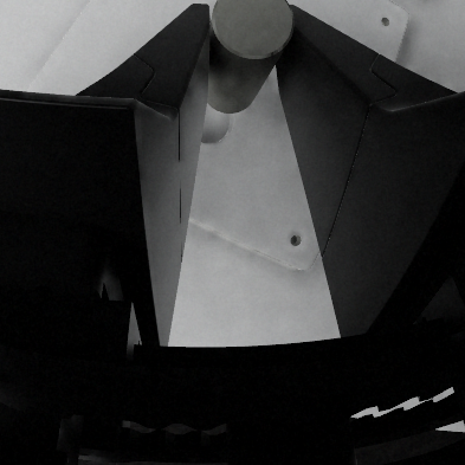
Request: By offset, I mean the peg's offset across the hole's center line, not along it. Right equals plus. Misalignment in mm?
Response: 2.1 mm
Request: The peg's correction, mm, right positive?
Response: -2.1 mm
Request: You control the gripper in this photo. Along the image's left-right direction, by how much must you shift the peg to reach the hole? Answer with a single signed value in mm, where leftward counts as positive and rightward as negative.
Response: +2.1 mm
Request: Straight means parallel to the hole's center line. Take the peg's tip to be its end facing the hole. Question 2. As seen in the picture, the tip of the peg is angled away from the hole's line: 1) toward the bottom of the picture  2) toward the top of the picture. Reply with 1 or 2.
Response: 1
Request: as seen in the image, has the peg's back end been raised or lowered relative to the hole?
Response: it's been raised.
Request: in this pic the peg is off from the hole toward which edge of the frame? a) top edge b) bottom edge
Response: a
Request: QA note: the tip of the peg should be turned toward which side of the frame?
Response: Left
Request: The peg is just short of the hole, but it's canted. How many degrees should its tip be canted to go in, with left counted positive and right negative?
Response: +7°
